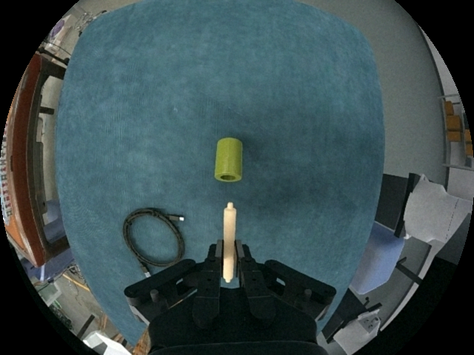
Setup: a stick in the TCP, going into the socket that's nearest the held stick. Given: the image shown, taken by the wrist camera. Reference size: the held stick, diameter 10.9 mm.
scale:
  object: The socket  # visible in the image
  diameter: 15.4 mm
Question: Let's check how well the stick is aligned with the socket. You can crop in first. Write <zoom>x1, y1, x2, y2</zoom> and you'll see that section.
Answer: <zoom>200, 130, 310, 240</zoom>
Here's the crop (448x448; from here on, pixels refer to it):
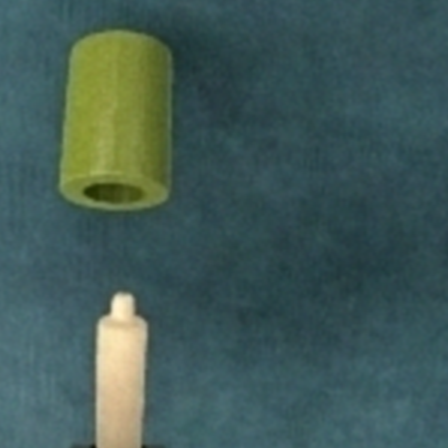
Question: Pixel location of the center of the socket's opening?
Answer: [114, 193]
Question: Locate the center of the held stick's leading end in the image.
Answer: [123, 295]
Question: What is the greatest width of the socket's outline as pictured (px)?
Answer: 64 px
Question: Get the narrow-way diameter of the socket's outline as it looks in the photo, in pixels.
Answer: 21 px
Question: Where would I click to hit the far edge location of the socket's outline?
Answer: [114, 203]
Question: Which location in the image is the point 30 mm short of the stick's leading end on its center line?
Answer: [119, 413]
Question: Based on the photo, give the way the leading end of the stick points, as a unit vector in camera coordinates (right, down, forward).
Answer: [0.05, -0.98, -0.17]
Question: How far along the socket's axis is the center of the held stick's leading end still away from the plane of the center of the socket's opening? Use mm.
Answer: 25.6 mm
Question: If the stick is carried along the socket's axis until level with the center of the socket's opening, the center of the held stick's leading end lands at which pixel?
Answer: [127, 186]
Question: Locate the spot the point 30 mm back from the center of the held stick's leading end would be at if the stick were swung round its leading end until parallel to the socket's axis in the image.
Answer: [118, 430]
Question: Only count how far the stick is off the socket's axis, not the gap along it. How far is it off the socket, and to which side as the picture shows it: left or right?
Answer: 3.0 mm to the right
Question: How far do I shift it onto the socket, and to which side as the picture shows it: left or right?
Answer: 3.0 mm to the left
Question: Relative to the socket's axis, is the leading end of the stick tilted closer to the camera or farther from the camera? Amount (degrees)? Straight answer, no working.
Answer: closer, 29°
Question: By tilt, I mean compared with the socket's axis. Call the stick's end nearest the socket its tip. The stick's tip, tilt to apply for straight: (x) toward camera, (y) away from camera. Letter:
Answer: y
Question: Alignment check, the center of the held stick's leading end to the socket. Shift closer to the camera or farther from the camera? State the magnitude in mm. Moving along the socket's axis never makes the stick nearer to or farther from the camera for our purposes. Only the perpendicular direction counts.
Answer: Unclear from this view: probably between 0.0 mm and 10.0 mm farther. I'd look again from closer, or from another side.
